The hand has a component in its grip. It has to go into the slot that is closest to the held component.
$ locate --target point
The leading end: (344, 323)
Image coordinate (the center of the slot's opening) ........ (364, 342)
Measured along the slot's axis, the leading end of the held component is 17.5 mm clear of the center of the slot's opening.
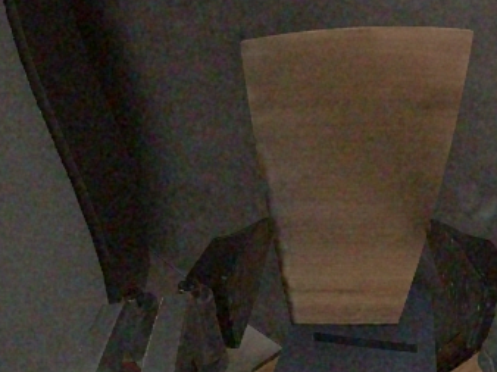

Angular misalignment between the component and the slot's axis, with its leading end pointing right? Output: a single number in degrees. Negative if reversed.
-1
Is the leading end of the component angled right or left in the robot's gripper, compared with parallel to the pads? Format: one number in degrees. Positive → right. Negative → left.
-1
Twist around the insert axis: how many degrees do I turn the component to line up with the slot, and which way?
9°, clockwise
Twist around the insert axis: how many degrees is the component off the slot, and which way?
9°, counterclockwise
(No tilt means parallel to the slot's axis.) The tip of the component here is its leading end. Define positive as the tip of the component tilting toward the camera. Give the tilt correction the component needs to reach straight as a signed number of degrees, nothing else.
14
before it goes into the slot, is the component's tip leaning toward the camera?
no
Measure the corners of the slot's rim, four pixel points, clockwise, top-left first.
(313, 331), (417, 344), (417, 352), (311, 339)
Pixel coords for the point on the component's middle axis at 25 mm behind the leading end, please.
(346, 300)
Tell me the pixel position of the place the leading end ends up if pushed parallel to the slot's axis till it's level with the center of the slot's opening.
(343, 342)
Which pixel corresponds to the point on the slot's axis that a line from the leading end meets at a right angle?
(367, 324)
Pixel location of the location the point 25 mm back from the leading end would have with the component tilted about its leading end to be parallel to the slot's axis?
(346, 291)
